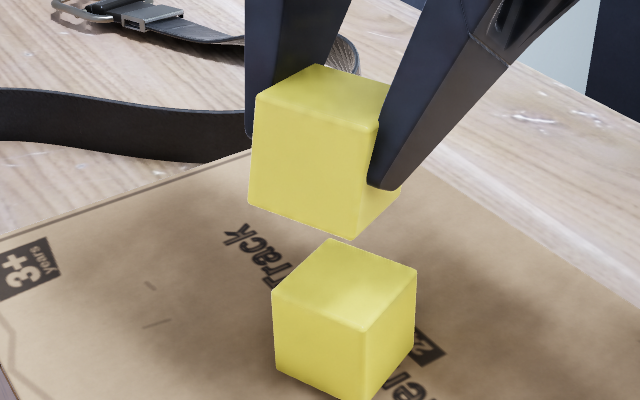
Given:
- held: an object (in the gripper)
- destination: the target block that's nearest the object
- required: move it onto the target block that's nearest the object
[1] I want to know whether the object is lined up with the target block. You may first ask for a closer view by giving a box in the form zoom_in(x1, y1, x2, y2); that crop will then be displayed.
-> zoom_in(110, 40, 470, 400)
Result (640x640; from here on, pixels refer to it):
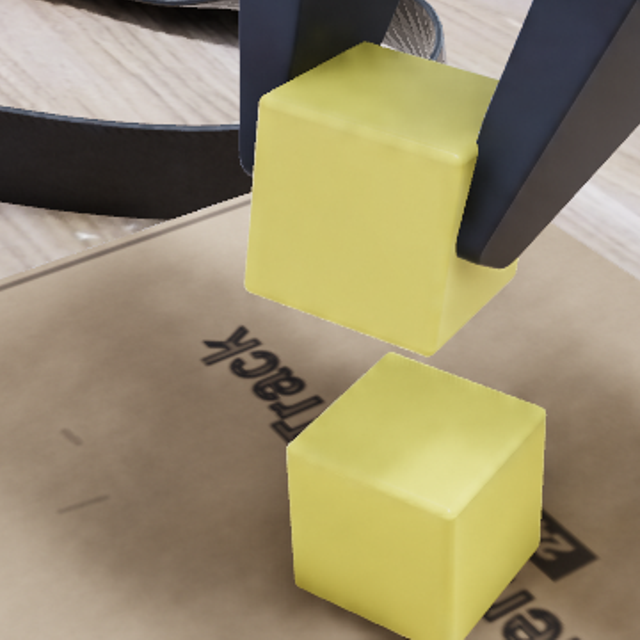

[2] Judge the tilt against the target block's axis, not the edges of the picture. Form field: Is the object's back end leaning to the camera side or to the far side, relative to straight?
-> The back end leans 5° to the far side.

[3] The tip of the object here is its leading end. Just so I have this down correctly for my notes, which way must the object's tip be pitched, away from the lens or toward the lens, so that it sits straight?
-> Away

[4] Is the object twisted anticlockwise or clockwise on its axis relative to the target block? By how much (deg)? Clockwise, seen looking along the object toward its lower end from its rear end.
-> 5 degrees anticlockwise

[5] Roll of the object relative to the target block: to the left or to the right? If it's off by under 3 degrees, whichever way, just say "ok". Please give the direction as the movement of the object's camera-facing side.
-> Right

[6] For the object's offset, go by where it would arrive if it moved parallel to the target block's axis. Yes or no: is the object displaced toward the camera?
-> Yes

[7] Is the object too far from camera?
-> No

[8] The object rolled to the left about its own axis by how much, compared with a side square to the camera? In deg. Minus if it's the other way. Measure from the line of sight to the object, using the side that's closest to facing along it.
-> 24

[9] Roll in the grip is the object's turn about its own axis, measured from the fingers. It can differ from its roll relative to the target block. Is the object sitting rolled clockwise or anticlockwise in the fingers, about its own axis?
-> Anticlockwise
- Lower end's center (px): (382, 285)
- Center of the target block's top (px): (417, 425)
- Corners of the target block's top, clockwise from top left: (281, 445), (388, 346), (550, 406), (451, 517)
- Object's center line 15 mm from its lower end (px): (397, 174)
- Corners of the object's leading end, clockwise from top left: (240, 292), (341, 219), (517, 278), (430, 362)
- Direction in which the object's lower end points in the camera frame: [-0.11, 0.87, 0.47]
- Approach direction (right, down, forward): [0.02, 0.83, 0.55]
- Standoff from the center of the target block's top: 23 mm
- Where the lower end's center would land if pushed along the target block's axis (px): (385, 429)
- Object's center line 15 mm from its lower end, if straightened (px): (380, 178)
